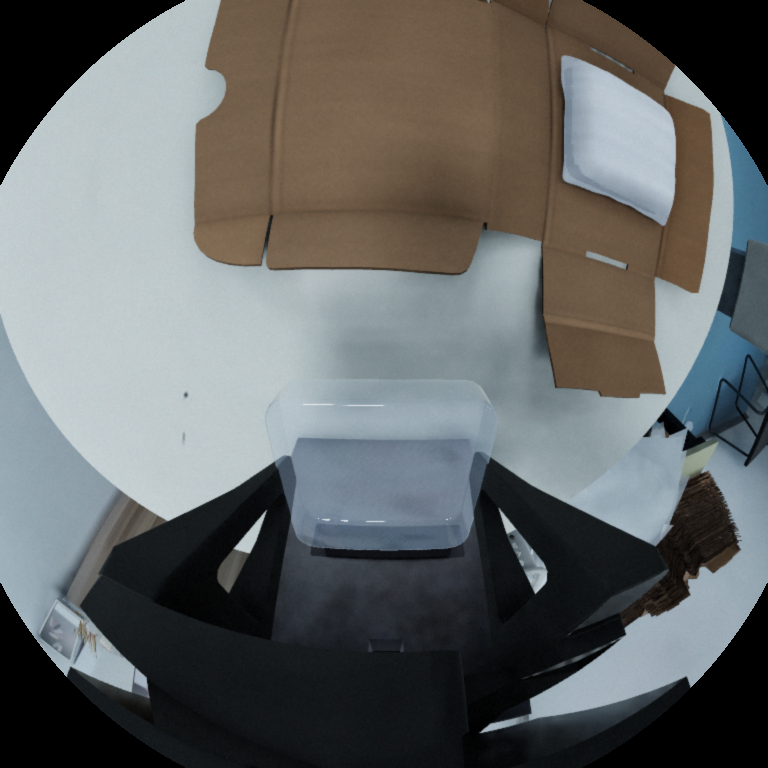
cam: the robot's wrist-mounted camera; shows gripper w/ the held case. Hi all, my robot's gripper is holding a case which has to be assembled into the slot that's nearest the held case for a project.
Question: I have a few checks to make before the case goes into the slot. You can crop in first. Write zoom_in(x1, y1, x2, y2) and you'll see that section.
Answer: zoom_in(210, 360, 500, 650)
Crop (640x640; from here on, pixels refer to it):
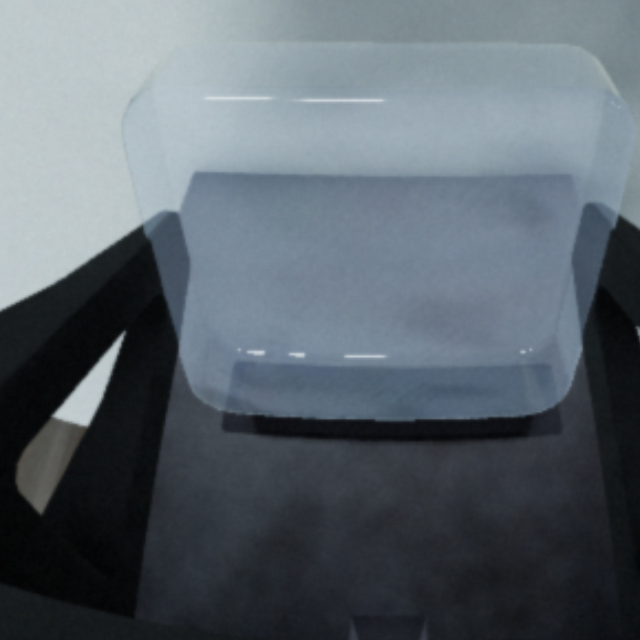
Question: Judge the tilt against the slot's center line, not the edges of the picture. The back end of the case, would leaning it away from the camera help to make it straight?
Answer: No
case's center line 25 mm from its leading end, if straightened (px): (378, 317)
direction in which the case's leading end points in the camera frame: [0.00, 0.91, 0.41]
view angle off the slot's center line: 29°
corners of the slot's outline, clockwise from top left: (234, 360), (551, 362), (563, 434), (220, 431)
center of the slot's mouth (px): (392, 403)
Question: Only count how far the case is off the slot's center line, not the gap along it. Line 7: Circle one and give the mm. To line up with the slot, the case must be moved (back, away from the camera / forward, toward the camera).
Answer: Back, away from the camera, 5.7 mm
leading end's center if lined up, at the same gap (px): (392, 366)
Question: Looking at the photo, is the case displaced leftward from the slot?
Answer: Yes
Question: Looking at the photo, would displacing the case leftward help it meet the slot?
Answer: No
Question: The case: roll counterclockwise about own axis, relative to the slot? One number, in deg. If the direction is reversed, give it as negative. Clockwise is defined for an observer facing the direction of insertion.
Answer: 1
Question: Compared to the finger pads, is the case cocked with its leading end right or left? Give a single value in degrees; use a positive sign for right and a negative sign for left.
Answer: 0
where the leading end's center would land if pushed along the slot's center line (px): (380, 424)
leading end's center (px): (379, 389)
